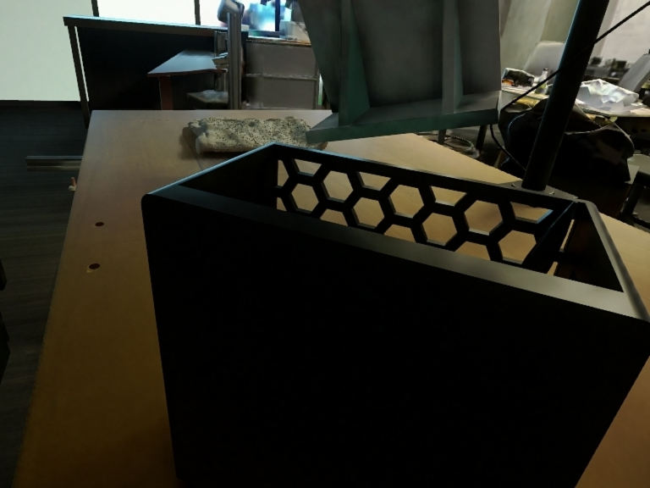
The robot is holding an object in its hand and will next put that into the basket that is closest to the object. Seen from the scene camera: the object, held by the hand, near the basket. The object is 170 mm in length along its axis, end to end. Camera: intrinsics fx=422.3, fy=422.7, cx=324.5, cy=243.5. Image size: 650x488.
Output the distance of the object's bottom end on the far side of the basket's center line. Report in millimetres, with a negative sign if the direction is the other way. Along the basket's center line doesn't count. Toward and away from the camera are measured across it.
+0.9

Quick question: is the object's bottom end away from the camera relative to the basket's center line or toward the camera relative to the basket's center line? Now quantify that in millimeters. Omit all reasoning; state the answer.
Away, 0.9 mm
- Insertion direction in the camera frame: [-0.08, 0.89, 0.46]

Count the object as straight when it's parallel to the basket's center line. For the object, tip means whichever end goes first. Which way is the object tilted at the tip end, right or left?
Right

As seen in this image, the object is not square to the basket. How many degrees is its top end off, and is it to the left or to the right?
16 degrees, to the left
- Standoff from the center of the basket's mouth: 23.4 mm
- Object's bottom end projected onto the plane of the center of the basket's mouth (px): (393, 193)
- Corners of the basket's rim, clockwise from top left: (176, 185), (273, 144), (585, 202), (625, 293)

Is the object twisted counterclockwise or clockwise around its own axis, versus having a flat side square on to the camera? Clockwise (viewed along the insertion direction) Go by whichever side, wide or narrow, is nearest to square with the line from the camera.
Clockwise
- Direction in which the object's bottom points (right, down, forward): [0.20, 0.87, 0.44]
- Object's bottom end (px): (404, 122)
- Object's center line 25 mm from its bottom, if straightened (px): (419, 32)
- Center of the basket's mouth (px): (392, 194)
